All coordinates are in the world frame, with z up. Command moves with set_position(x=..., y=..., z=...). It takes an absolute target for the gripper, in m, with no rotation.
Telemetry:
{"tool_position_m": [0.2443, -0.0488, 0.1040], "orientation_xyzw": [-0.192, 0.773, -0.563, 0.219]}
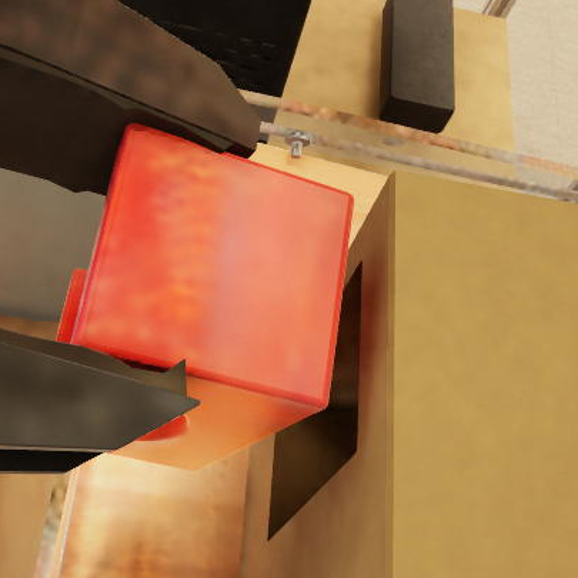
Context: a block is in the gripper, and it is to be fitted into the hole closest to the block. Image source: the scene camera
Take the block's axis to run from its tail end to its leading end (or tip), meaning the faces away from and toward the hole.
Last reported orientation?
[-0.192, 0.773, -0.563, 0.219]
